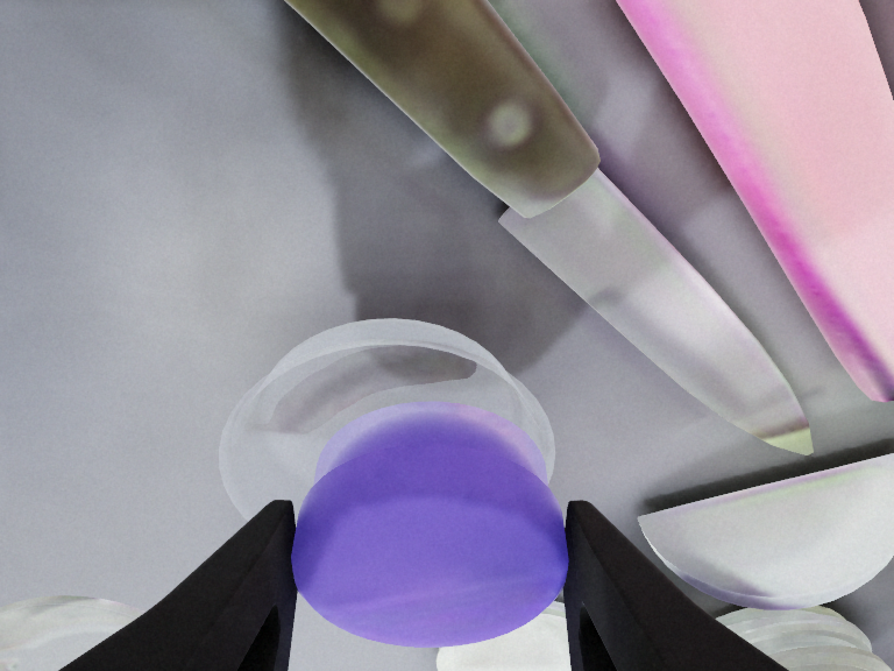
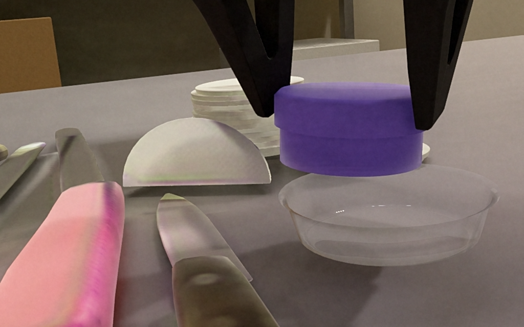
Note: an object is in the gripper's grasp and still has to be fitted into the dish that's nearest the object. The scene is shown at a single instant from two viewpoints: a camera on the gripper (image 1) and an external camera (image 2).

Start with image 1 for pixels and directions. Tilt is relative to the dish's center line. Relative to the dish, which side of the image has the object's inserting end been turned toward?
Right
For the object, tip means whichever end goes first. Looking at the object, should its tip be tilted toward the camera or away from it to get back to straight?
away
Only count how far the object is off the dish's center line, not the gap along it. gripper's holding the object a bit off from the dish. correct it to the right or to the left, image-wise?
to the left
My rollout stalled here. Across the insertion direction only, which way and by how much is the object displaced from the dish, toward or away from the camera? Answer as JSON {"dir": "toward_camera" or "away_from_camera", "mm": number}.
{"dir": "toward_camera", "mm": 8.3}
